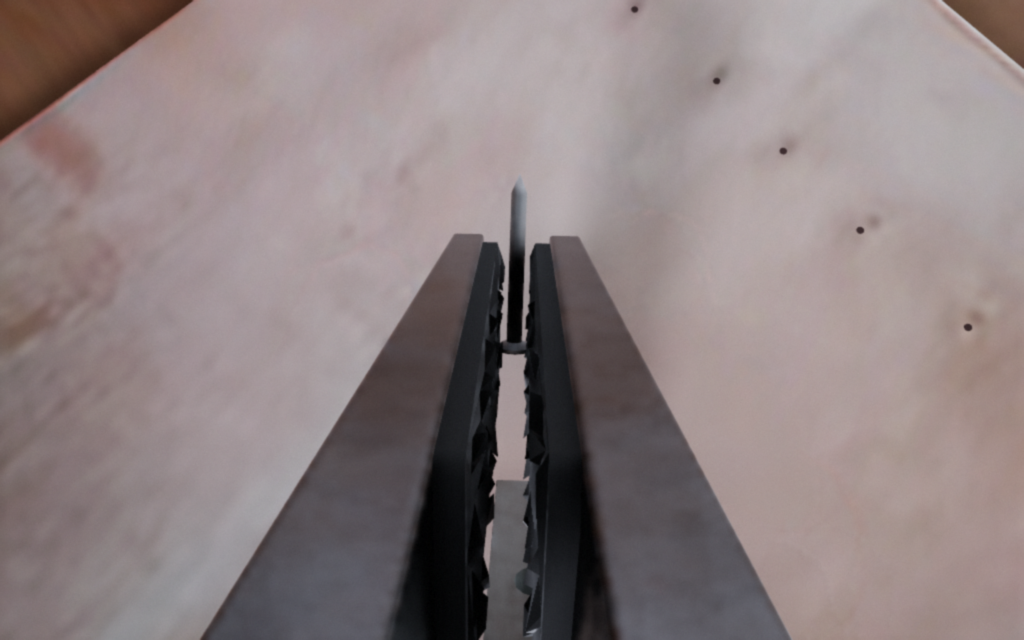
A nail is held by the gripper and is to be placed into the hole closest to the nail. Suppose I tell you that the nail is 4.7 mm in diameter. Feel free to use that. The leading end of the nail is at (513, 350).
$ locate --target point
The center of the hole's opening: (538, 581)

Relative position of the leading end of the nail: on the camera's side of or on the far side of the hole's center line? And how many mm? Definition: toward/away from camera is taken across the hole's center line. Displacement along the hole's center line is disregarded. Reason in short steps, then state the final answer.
Leading end at (513, 350), hole at (538, 581)
Gap along the axis ≈ 32.2 mm
Pushed straight in, it lands at (510, 554)
Its miss has a component of 25.1 px away from the camera
Scale that way ≈ 4.17 px/mm
Offset = 25.1 / 4.17 = 6.0 mm
Answer: Far side, 6.0 mm
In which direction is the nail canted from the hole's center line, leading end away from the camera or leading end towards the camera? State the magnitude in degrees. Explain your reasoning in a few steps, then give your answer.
If it were straight, the nail would be seen about 74° from end-on
It's seen about 74° from end-on
Its rear end leans 74 - 74 = 0°
Answer: 0 degrees
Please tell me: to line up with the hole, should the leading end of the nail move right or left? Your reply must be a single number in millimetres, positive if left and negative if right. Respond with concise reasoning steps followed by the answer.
Leading end at (513, 350), hole at (538, 581)
Gap along the axis ≈ 32.2 mm
Pushed straight in, it lands at (510, 554)
Its miss has a component of 28.6 px left
Scale that way ≈ 6.83 px/mm
Offset = 28.6 / 6.83 = 4.2 mm
Answer: -4.2
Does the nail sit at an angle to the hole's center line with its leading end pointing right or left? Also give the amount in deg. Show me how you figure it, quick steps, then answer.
Leading end at (513, 350)
20 mm back along its center line: (518, 204)
If it were straight, that would be at (516, 204)
The difference has a component of 2.4 px right
At about 7.57 px/mm, that's 2.4 / 7.57 = 0.3 mm
Its rear end leans asin(0.3 / 20) = 1° that way, so its leading end points left
Answer: Left, 1 degree
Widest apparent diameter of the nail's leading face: 33 px
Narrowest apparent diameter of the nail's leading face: 9 px
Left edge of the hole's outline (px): (513, 580)
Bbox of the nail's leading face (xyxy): [497, 345, 530, 355]
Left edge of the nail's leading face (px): (496, 349)
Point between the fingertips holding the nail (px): (514, 317)
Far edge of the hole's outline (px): (537, 566)
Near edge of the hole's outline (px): (538, 596)
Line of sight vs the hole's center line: 54 degrees
